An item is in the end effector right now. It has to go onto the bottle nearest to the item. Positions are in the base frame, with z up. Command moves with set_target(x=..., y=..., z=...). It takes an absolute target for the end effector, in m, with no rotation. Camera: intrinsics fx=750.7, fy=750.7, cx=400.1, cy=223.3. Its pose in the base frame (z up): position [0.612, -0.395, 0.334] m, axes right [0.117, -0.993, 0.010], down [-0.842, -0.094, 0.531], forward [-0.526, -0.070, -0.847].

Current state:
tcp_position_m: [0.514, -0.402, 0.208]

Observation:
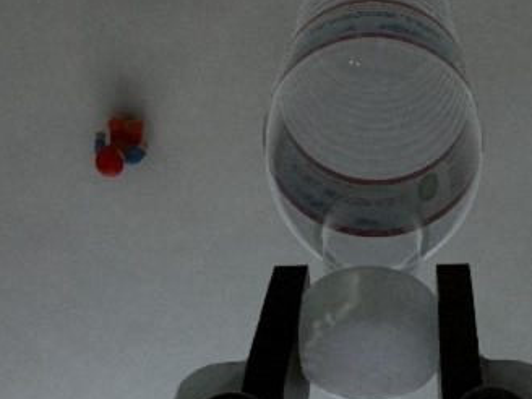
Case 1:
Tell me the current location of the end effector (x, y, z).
[0.514, -0.402, 0.208]

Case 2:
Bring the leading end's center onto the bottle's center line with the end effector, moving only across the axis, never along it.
set_target(x=0.511, y=-0.402, z=0.208)

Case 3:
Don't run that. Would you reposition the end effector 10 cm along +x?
set_target(x=0.614, y=-0.402, z=0.208)
